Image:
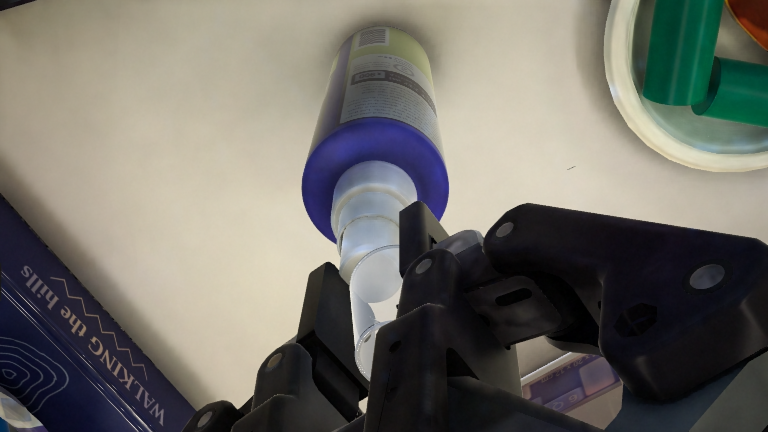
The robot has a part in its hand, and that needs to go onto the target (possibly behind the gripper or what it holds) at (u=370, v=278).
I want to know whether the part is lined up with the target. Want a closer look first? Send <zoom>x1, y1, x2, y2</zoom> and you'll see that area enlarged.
<zoom>320, 190, 500, 370</zoom>
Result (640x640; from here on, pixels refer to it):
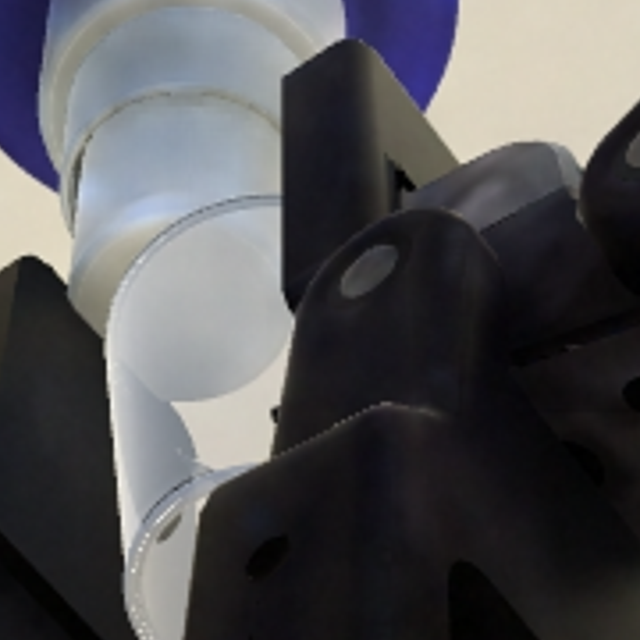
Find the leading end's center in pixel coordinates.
(276,344)
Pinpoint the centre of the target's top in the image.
(180,313)
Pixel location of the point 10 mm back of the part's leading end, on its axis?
(274,414)
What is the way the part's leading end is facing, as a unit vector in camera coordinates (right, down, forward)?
[0.03, -0.41, 0.91]
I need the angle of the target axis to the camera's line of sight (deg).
34.0°
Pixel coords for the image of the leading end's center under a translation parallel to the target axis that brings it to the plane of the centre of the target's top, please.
(276,318)
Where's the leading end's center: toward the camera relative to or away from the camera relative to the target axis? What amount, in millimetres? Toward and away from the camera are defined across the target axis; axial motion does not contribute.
away, 0.2 mm
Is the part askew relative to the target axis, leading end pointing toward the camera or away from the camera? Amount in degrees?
away, 4.5°
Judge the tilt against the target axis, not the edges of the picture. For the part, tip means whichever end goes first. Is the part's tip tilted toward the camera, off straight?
No.
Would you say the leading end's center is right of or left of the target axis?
right
